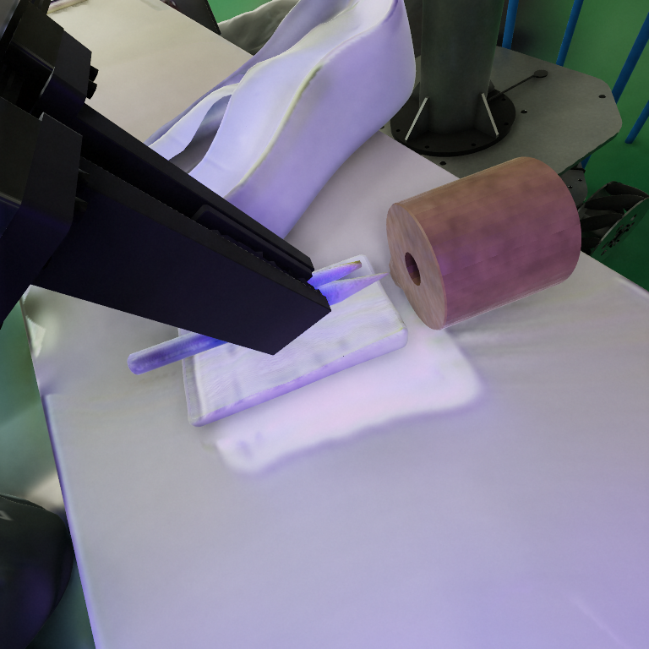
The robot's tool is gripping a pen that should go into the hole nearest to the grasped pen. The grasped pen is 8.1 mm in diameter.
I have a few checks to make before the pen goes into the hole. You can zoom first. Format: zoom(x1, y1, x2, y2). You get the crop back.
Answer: zoom(280, 150, 440, 310)
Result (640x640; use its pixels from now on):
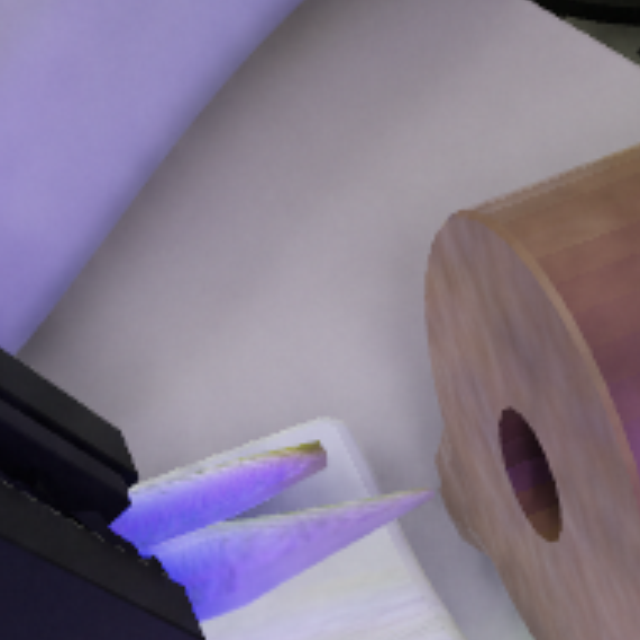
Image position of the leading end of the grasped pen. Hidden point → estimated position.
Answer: (432, 492)
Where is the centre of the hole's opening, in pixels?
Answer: (529, 475)
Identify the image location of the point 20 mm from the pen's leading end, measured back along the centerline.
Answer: (229, 565)
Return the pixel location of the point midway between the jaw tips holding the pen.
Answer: (40, 620)
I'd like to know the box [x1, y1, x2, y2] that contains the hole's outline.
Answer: [499, 408, 561, 542]
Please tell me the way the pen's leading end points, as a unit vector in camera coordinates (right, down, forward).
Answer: [0.94, -0.34, 0.02]
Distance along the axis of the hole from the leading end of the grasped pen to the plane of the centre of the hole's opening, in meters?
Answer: 0.0093 m
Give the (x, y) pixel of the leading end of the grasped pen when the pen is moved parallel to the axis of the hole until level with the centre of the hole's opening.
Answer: (525, 456)
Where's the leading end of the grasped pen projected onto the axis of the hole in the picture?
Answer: (436, 510)
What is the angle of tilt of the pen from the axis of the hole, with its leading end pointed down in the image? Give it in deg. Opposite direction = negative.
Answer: 1
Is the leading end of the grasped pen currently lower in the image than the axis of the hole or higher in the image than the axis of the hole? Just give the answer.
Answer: higher
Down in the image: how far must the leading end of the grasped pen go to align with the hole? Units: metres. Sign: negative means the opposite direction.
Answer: 0.0018
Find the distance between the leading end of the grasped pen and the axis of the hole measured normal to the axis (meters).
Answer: 0.0019 m
